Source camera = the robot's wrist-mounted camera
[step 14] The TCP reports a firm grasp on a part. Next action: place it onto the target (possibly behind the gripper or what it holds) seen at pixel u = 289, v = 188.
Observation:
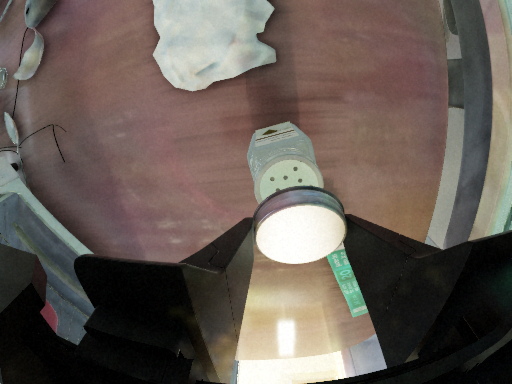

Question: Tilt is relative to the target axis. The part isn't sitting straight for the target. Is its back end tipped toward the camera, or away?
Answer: Away
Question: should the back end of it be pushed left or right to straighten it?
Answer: right
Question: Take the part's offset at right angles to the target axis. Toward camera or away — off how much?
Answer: 8.4 mm away from the camera.
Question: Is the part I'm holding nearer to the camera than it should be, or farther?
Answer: It's farther than it should be.
